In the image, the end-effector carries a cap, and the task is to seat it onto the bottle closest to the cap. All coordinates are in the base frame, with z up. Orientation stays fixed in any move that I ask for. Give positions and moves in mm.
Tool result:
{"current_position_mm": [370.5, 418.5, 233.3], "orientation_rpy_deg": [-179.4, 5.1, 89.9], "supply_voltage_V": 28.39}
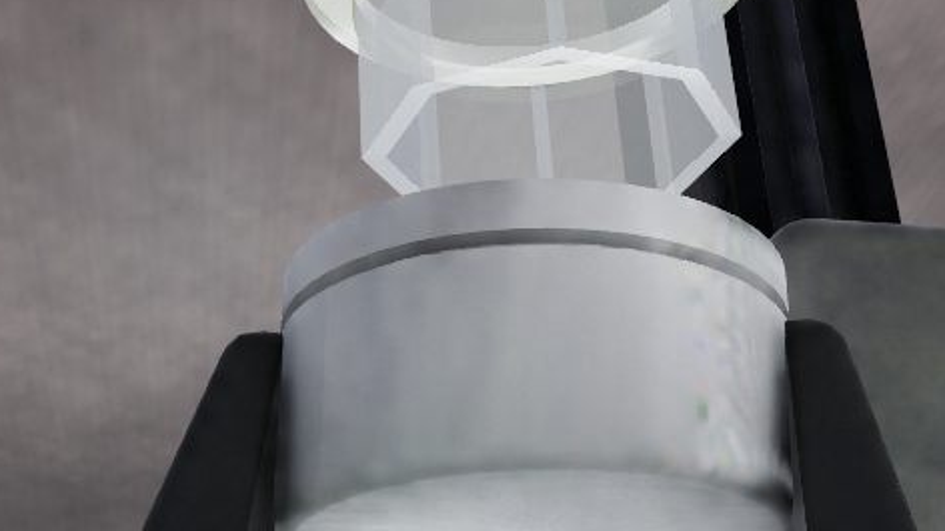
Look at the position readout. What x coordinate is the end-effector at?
370.5
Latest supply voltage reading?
28.39 V
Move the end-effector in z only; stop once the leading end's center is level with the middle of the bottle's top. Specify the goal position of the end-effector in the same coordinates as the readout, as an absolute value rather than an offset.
[370.5, 418.5, 223.1]
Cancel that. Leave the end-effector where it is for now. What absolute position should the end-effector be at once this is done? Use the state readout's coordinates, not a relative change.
[370.5, 418.5, 233.3]
